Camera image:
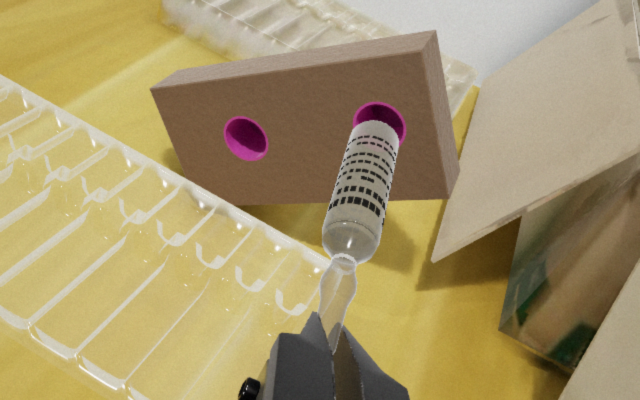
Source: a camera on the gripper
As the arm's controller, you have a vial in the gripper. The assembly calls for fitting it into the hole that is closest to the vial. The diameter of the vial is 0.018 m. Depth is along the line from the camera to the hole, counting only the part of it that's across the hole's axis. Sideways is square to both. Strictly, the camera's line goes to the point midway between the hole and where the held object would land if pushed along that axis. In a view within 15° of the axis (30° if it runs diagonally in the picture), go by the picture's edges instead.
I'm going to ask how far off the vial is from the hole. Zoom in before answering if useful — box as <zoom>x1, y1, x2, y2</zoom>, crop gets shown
<zoom>250, 70, 460, 280</zoom>
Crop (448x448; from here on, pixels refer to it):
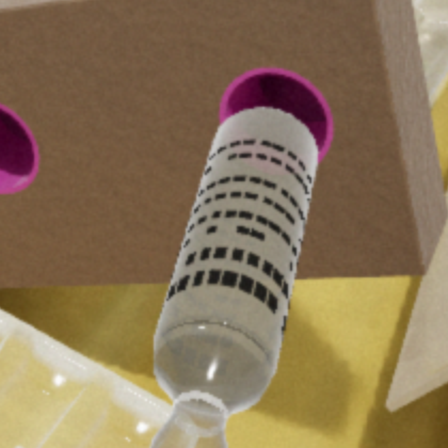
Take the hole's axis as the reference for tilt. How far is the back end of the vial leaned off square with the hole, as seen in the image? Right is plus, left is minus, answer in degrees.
11.7°
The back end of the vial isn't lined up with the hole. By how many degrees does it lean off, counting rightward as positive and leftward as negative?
+11.7°
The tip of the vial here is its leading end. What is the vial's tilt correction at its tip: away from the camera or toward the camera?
The tip needs 3.2° away from the camera.
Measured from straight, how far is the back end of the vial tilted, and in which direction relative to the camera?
3.2°, away from the camera
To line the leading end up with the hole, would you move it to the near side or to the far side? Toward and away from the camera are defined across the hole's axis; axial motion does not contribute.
Far side
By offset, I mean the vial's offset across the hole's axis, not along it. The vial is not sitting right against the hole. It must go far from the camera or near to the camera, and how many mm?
Far from the camera, by 2.7 mm.
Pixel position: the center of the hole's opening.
x=275, y=122
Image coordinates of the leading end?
x=266, y=146
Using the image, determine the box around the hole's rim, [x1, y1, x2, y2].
[224, 73, 327, 169]
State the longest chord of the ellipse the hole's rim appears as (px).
107
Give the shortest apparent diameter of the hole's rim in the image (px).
92
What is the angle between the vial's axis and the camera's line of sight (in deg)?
36.9
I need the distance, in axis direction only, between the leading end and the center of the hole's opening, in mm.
12.6
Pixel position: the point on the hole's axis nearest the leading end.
x=253, y=154
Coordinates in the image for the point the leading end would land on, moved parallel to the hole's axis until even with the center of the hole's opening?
x=287, y=114
